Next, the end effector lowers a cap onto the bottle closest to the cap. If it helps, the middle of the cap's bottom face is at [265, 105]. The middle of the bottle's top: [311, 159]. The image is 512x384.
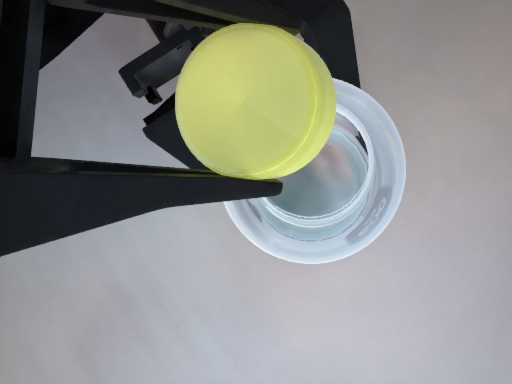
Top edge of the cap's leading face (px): [263, 32]
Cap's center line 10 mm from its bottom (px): [253, 103]
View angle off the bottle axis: 4°
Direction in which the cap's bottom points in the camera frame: [0.32, -0.04, 0.94]
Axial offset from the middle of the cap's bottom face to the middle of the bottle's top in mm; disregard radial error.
Can't tell exactly from nearly end-on: roughly 3 to 25 mm. A side view would help.
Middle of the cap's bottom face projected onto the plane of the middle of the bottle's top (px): [267, 111]
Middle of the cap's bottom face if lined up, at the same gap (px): [311, 156]
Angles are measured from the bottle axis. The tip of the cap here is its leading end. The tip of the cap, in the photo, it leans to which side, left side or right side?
right
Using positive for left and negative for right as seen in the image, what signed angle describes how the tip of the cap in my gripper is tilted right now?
-14°
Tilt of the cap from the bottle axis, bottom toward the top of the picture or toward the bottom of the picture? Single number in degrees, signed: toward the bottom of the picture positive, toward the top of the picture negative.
-4
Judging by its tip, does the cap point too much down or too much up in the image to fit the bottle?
up
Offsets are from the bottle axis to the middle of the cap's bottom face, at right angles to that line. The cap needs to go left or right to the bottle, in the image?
Right
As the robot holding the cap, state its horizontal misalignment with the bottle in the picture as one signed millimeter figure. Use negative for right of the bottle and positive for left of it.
+13 mm
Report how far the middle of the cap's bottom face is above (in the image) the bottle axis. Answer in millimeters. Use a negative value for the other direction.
15
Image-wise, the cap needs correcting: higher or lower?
Lower
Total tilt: 15°
